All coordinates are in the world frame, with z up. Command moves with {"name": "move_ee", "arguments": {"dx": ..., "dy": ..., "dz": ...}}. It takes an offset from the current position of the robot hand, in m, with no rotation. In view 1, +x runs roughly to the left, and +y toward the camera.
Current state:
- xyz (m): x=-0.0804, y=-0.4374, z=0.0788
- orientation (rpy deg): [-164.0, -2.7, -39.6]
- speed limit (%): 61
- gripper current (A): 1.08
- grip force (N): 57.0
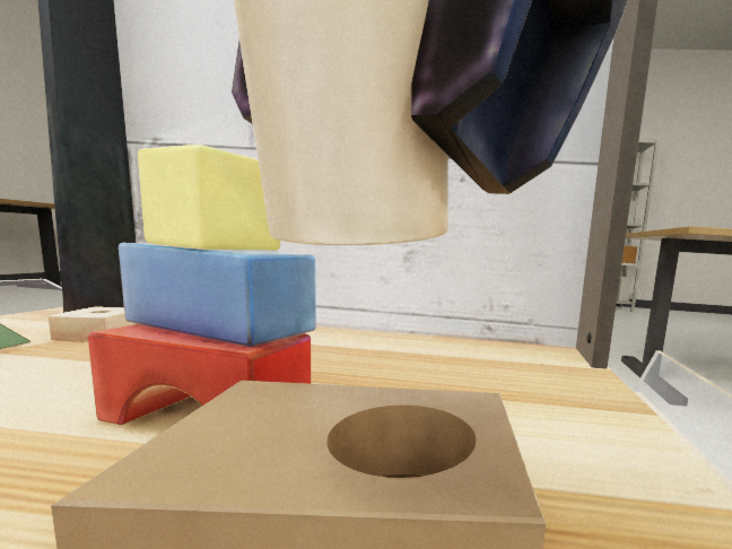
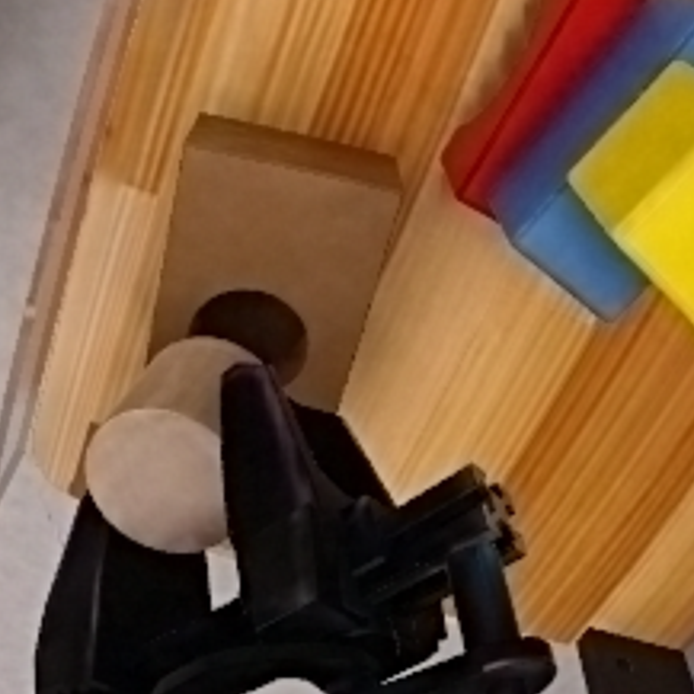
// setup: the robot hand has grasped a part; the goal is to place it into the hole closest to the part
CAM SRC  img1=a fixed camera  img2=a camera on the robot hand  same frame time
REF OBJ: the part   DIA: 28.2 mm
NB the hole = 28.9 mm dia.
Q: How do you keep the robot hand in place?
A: {"name": "move_ee", "arguments": {"dx": 0.0000, "dy": 0.0000, "dz": 0.0000}}
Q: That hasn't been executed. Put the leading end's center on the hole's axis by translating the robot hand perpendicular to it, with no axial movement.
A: {"name": "move_ee", "arguments": {"dx": -0.0079, "dy": -0.0046, "dz": 0.0000}}
